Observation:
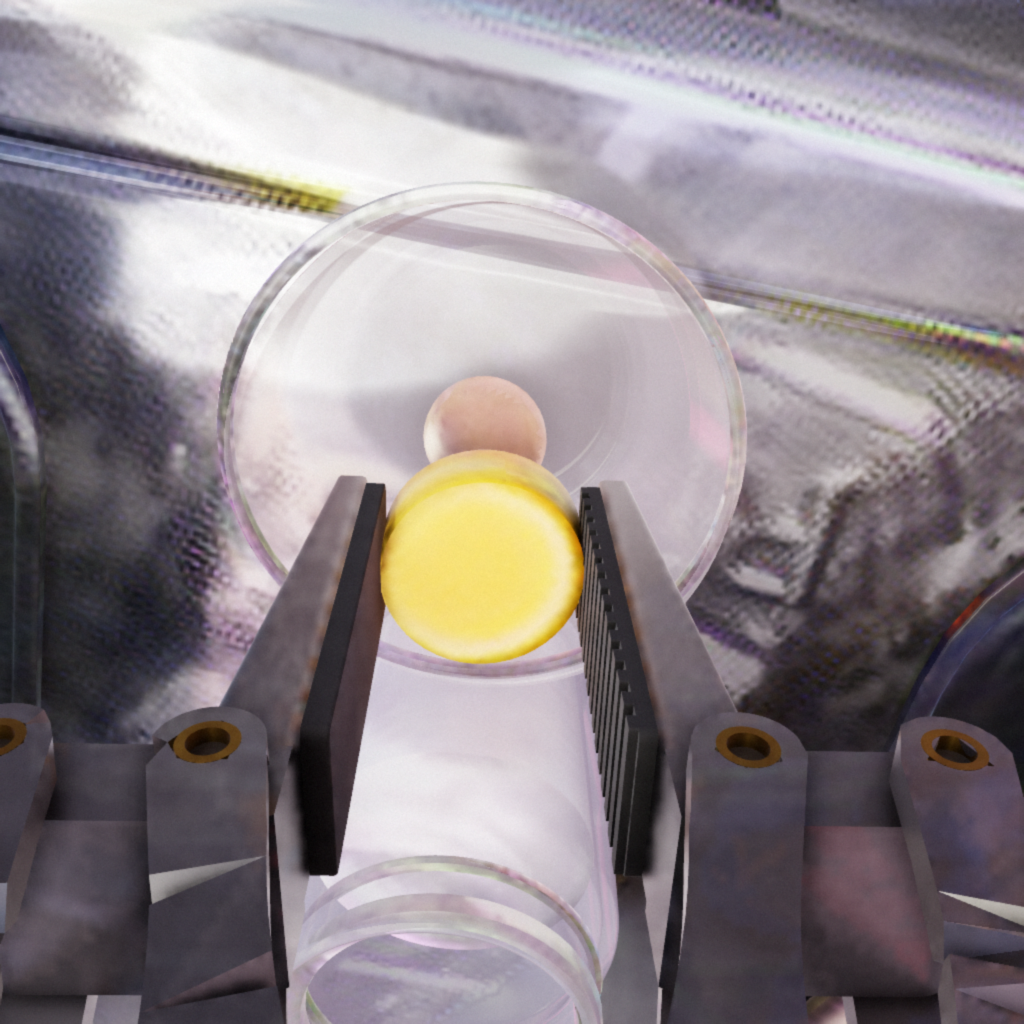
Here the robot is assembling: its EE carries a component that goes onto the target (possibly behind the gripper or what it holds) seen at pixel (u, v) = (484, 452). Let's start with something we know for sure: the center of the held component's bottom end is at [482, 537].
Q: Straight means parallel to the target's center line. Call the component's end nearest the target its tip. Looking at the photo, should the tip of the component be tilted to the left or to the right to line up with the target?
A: To the right.
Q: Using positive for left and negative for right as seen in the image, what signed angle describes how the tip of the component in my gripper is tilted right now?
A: 1.7°
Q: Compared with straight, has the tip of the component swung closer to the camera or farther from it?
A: farther
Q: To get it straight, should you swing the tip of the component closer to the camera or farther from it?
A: closer
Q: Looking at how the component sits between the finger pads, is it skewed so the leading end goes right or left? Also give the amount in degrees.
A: right, 1.1°
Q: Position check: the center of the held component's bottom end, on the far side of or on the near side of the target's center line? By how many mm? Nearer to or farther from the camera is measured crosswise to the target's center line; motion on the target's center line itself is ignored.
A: far side, 2 mm
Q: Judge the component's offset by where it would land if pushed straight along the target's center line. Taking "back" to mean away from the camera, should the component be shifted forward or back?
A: forward
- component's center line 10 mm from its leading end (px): [481, 563]
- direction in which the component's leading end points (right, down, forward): [0.00, -0.38, 0.93]
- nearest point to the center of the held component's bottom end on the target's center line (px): [472, 524]
